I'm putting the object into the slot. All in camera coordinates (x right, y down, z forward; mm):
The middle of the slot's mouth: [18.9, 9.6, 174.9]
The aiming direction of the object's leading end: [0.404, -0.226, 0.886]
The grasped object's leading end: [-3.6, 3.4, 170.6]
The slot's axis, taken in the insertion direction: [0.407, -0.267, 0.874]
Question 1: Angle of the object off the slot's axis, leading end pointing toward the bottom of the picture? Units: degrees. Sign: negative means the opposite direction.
2
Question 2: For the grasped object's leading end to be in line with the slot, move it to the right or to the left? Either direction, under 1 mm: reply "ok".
right
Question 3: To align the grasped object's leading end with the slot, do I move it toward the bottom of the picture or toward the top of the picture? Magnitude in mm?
down, 7 mm
